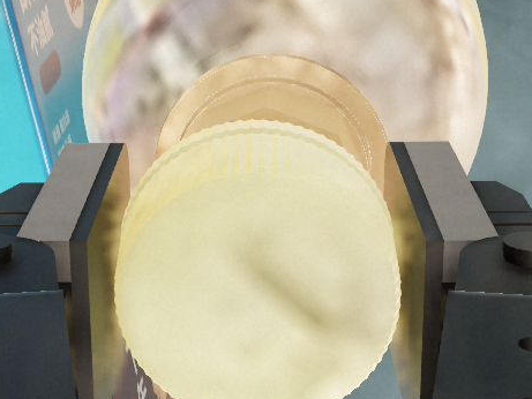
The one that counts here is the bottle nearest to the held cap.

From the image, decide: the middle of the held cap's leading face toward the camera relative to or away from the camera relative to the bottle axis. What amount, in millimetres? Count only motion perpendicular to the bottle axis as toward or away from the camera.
toward, 2.7 mm
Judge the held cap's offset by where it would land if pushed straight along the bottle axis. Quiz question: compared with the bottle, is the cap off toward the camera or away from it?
Toward it
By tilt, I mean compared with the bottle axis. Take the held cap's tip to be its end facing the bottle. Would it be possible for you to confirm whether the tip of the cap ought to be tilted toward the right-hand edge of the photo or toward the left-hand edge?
It ought to be tilted toward the right-hand edge.
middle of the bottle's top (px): (267, 202)
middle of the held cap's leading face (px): (256, 248)
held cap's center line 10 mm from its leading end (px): (255, 286)
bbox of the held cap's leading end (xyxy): [120, 118, 393, 368]
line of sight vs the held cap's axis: 24°
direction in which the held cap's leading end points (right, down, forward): [0.05, -0.40, 0.91]
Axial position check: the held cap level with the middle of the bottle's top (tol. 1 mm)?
no
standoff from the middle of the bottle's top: 21.9 mm
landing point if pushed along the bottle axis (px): (269, 182)
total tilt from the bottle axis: 4°
